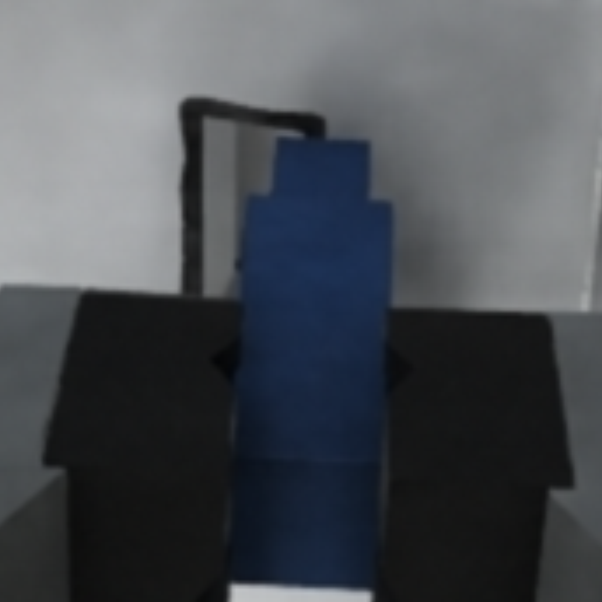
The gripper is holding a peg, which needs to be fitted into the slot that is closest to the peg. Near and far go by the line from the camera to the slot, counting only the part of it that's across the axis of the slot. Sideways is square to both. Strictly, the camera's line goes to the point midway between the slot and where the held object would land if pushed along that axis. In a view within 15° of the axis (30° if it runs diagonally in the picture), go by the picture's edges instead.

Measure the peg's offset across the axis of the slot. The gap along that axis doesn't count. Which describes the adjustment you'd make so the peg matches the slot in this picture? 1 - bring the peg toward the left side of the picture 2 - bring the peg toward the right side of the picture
1
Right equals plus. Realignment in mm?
-4.4 mm
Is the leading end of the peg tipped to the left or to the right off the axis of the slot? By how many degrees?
Left, 12°
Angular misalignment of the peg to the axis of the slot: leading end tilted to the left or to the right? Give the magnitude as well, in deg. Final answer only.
Left, 12°
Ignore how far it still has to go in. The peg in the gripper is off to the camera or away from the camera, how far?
To the camera, 3.4 mm.
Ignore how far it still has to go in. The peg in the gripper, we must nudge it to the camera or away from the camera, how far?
Away from the camera, 3.4 mm.
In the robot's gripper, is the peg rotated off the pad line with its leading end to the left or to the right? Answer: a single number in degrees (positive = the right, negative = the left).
1
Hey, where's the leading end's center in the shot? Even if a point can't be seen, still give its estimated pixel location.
(317, 249)
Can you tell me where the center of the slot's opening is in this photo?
(251, 240)
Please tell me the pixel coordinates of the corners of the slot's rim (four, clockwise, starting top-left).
(201, 115), (308, 133), (299, 359), (199, 340)
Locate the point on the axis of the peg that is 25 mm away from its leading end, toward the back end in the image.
(303, 520)
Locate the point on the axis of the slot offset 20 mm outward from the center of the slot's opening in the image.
(161, 431)
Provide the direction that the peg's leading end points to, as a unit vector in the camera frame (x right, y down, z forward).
[0.02, -0.43, 0.90]
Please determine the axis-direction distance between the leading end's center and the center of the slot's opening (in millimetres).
2.2 mm
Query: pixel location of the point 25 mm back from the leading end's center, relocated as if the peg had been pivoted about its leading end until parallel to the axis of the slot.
(209, 508)
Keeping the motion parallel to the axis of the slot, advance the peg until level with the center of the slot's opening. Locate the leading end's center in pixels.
(325, 231)
